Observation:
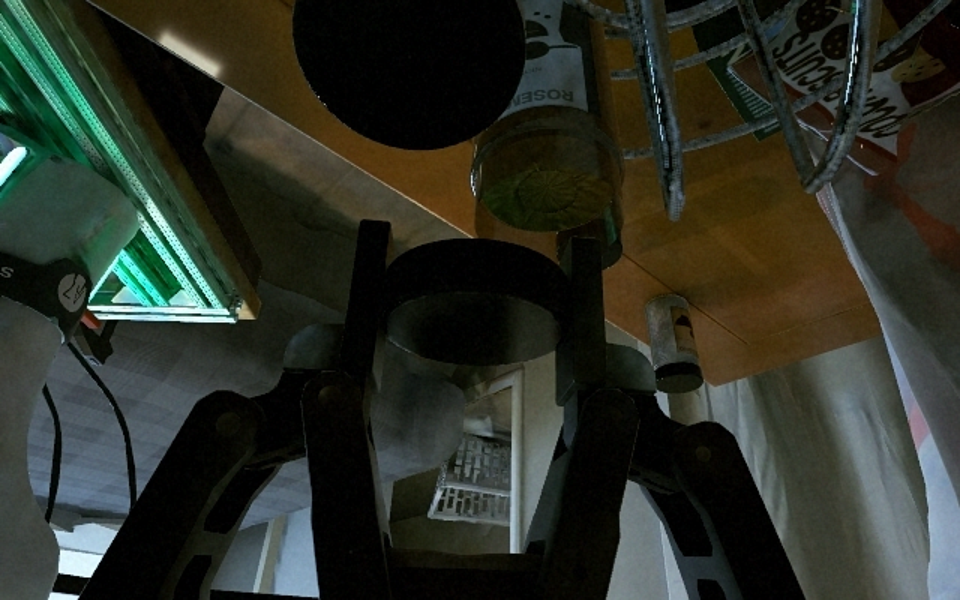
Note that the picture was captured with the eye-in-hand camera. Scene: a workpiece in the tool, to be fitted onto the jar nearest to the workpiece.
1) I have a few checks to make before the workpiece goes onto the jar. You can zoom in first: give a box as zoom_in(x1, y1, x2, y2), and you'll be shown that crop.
zoom_in(200, 30, 640, 470)
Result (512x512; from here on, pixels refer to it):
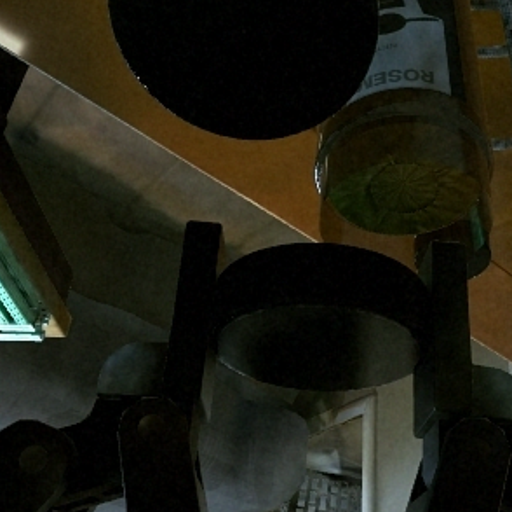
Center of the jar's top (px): (403, 184)
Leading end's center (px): (321, 300)
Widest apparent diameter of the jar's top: 157 px
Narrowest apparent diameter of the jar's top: 111 px
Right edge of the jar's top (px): (482, 184)
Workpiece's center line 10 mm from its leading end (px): (319, 342)
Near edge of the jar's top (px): (407, 122)
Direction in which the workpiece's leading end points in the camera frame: [0.04, -0.89, 0.46]
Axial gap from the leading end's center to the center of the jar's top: 35 mm
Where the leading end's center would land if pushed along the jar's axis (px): (327, 181)
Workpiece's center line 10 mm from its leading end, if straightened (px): (320, 340)

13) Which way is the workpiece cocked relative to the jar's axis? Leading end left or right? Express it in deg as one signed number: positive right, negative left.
1

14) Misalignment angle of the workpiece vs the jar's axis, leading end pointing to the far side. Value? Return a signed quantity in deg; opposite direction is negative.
-6

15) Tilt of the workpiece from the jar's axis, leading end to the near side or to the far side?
Near side

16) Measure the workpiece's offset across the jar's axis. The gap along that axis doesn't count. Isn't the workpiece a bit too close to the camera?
Yes
